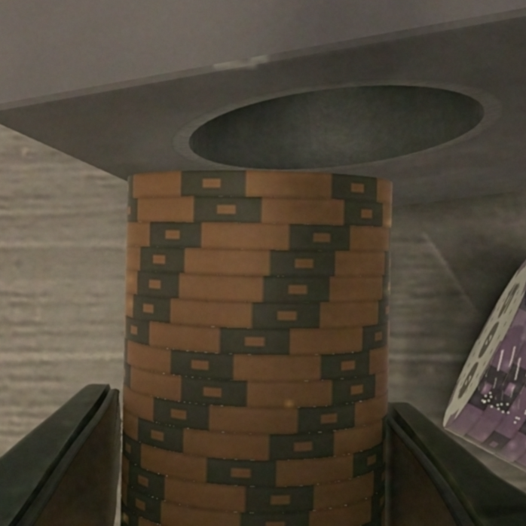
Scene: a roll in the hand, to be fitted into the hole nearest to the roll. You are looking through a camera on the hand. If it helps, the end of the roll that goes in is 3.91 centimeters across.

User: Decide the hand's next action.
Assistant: Tilt the roll's back end 6° right and 8° toward the camera, pivoting on its leading end. Move the roll 11.6 mm right and 1.7 mm toward the camera. Then push it straight in.
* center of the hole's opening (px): (333, 134)
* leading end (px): (259, 180)
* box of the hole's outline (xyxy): [189, 85, 484, 169]
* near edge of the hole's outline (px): (337, 87)
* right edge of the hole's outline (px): (481, 120)
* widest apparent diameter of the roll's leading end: 264 px
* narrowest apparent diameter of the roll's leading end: 18 px
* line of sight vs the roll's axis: 86°
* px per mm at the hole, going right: 6.8
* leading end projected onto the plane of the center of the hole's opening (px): (256, 144)
